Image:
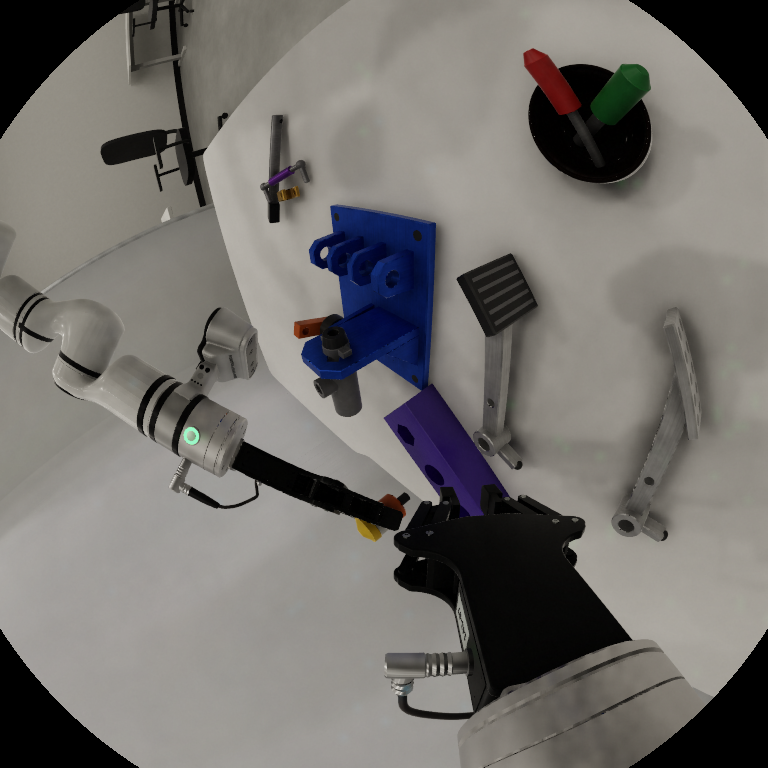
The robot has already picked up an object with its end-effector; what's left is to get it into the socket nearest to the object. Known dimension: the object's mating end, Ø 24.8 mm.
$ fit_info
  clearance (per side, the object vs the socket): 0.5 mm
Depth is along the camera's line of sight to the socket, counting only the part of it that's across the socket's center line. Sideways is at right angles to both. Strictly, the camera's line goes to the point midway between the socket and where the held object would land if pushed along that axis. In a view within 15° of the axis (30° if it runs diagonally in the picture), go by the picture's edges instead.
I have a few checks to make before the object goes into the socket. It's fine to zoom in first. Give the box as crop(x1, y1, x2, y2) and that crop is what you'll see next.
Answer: crop(330, 430, 470, 570)
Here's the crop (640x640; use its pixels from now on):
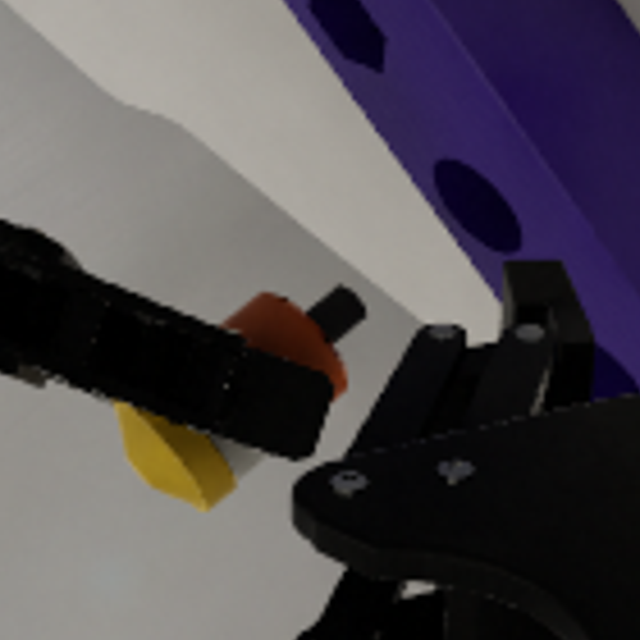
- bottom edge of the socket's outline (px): (517, 251)
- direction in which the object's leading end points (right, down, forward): [0.75, -0.47, 0.46]
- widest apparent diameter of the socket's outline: 121 px
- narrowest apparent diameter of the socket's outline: 51 px
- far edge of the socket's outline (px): (458, 223)
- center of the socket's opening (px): (477, 206)
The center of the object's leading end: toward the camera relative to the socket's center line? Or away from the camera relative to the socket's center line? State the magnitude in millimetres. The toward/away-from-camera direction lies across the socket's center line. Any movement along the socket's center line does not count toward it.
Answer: Unclear from this view: probably between 5.0 mm away and 15.0 mm away. A closer look or another angle would help.
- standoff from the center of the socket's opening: 31.8 mm
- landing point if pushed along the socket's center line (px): (460, 207)
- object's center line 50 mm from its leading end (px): (166, 451)
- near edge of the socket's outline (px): (497, 189)
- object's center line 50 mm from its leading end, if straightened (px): (166, 452)
